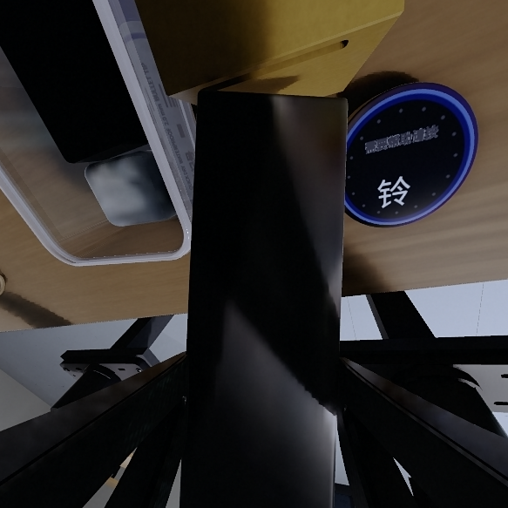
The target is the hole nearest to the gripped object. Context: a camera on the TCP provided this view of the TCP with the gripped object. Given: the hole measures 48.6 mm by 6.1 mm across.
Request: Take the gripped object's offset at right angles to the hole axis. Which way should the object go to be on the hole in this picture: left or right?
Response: left

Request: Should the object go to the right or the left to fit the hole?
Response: It should go to the left.

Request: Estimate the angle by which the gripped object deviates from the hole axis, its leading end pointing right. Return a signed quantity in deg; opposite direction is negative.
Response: 10.4

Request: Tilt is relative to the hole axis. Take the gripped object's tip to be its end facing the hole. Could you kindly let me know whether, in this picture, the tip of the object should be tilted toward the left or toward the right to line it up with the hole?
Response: The tip should be tilted toward the left.

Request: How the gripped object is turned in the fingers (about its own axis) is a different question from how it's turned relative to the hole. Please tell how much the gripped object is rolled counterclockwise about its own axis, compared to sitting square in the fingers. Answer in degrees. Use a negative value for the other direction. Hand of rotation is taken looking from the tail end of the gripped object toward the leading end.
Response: -1.2

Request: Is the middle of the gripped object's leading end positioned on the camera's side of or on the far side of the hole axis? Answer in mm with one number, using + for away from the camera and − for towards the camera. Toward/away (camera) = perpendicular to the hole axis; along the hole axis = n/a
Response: -4.9

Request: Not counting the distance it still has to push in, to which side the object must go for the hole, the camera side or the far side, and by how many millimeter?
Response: To the far side, 4.9 mm.

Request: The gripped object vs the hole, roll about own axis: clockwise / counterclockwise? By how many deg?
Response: 15.1 degrees clockwise

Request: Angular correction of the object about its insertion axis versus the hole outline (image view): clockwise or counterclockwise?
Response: counterclockwise

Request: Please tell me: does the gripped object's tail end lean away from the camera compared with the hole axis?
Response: No
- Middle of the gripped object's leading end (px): (273, 96)
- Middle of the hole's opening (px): (267, 70)
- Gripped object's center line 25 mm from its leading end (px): (270, 174)
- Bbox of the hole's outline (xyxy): [197, 38, 349, 94]
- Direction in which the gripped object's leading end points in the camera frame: [0.04, -1.00, 0.01]
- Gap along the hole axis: 8.4 mm
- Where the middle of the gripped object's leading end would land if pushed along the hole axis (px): (268, 63)
